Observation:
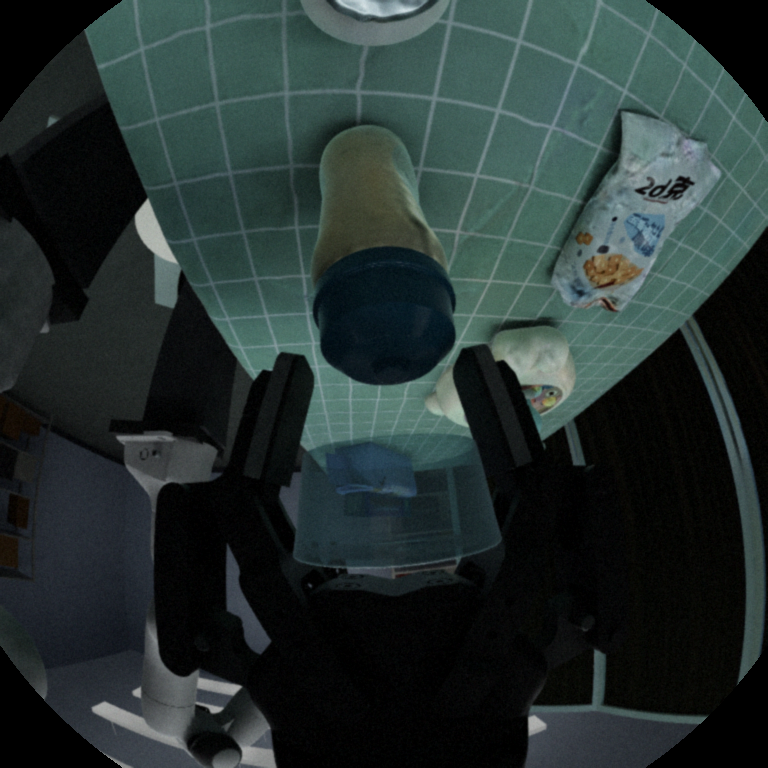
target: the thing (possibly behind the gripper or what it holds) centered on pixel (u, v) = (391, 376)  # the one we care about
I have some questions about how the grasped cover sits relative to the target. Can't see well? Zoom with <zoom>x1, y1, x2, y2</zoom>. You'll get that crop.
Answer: <zoom>250, 360, 550, 660</zoom>
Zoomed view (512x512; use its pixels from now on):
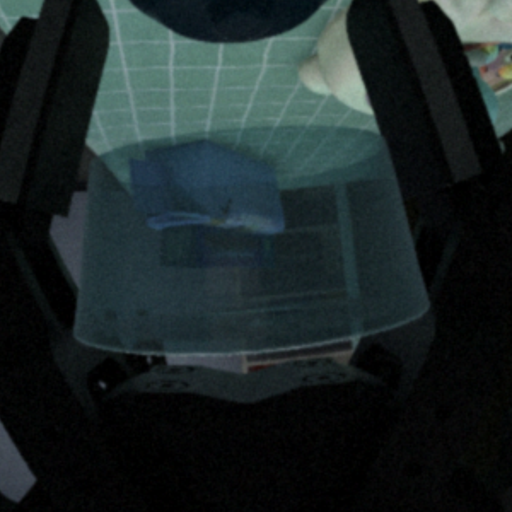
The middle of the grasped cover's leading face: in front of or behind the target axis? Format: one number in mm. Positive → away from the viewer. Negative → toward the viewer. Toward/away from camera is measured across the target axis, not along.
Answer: +2
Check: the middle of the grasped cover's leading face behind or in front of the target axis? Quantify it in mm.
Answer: behind, 2 mm
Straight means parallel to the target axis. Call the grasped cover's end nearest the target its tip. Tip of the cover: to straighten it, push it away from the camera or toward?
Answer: Away
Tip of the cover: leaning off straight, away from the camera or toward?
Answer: Toward
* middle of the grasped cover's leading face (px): (238, 163)
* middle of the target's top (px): (241, 27)
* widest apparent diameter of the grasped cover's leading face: 298 px
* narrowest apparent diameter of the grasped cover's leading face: 56 px
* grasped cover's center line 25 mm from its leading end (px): (251, 317)
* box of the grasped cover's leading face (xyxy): [89, 124, 386, 186]
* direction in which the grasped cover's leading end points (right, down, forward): [-0.07, -0.92, 0.39]
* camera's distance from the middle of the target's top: 9.5 cm
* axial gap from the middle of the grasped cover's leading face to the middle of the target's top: 23 mm
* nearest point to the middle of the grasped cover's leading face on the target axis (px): (254, 158)
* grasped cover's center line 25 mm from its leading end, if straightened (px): (252, 318)
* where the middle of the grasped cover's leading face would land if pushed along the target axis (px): (228, 35)
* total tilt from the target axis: 4 degrees
